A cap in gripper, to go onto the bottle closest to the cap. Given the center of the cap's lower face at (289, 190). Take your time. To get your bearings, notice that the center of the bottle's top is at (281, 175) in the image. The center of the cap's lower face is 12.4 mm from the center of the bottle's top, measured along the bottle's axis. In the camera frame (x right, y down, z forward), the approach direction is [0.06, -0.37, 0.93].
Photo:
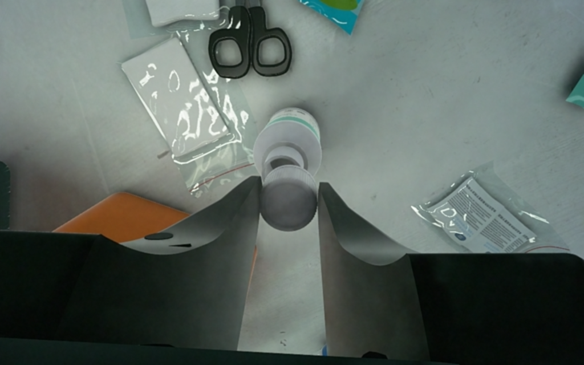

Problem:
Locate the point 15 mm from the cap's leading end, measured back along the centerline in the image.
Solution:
(288, 201)
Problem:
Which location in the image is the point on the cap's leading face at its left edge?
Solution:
(263, 185)
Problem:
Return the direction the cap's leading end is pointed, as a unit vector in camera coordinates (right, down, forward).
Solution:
[0.04, -0.32, 0.95]
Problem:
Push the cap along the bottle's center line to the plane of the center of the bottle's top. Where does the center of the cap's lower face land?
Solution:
(291, 182)
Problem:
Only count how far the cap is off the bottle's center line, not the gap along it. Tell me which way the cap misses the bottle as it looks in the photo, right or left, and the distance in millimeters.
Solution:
Right, 6 millimeters
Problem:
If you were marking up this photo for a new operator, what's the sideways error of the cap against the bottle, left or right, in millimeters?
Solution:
Right, 6 mm
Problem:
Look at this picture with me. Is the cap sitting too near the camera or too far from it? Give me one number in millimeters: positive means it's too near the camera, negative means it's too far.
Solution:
-3 mm
